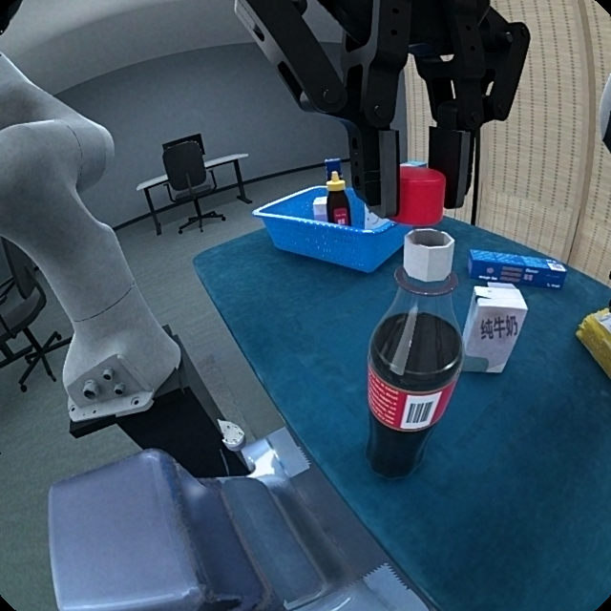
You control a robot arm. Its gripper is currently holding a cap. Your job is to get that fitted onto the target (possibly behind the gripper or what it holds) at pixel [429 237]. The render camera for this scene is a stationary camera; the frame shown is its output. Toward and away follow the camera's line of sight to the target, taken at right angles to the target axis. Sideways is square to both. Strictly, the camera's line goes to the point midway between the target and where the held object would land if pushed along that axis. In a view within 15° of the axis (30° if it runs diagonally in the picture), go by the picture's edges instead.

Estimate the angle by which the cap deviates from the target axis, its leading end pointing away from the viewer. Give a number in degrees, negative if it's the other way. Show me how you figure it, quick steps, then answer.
If it were straight, the cap would be seen about 72° from end-on
It's seen about 69° from end-on
Its rear end leans 72 - 69 = 3° toward the viewer, so its leading end points away from the viewer
Answer: 3
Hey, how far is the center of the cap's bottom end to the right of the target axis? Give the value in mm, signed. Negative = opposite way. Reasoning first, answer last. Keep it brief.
Leading end at (411, 212), target at (429, 237)
Gap along the axis ≈ 11.6 mm
Pushed straight on, it lands at (411, 234)
Its miss has a component of 18.6 px to the left
Scale that way ≈ 2.0 px/mm
Offset = 18.6 / 2.0 = 9.3 mm
Answer: -9.3
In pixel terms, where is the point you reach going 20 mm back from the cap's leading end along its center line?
(413, 172)
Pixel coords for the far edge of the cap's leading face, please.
(412, 202)
